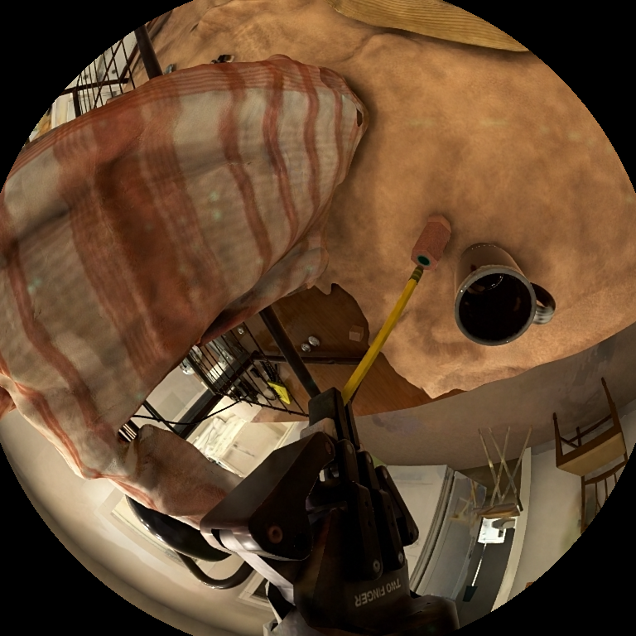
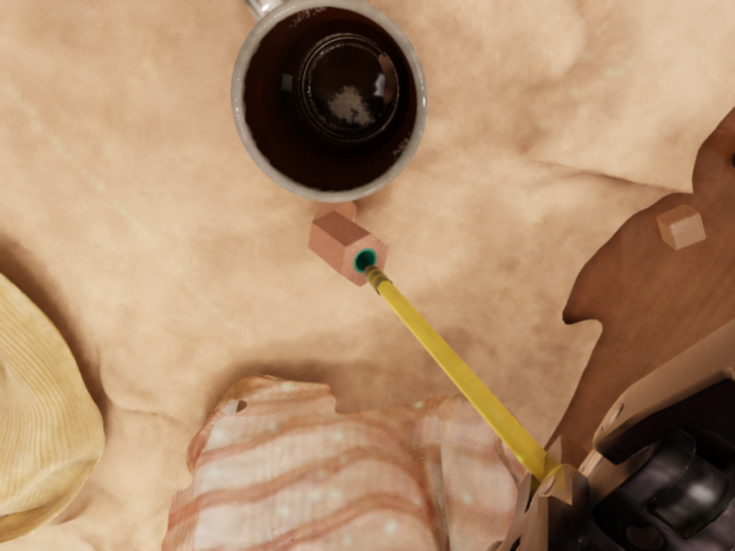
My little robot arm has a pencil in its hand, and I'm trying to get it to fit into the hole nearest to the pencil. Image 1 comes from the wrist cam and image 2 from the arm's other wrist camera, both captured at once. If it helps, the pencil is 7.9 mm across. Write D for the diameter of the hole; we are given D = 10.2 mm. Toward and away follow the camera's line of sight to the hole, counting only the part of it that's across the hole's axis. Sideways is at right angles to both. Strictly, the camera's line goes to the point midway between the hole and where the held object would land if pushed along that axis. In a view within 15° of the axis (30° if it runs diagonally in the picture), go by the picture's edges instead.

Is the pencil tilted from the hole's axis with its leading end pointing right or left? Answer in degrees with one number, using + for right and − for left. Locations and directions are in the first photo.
-1

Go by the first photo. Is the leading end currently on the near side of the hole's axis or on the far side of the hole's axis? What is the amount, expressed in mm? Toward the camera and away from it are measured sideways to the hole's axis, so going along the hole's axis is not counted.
near side, 3.2 mm

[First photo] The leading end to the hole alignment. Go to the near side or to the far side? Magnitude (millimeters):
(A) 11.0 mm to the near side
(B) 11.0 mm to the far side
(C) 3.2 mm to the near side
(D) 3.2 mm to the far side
D

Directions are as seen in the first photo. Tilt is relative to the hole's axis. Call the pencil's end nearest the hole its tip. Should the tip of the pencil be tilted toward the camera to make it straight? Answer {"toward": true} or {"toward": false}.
{"toward": true}

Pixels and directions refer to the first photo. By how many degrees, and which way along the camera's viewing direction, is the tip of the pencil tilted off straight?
9° away from the camera
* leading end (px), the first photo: (420, 267)
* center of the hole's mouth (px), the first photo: (423, 260)
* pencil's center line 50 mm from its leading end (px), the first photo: (396, 313)
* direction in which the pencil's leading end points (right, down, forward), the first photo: [0.57, -0.76, 0.32]
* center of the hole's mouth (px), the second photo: (365, 260)
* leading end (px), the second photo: (369, 270)
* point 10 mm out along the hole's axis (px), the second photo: (376, 268)
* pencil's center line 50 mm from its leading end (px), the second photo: (418, 326)
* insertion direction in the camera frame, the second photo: [-0.50, -0.38, 0.78]
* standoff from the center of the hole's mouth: 9.8 mm
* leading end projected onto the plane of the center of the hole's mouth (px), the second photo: (359, 262)
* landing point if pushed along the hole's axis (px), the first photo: (425, 259)
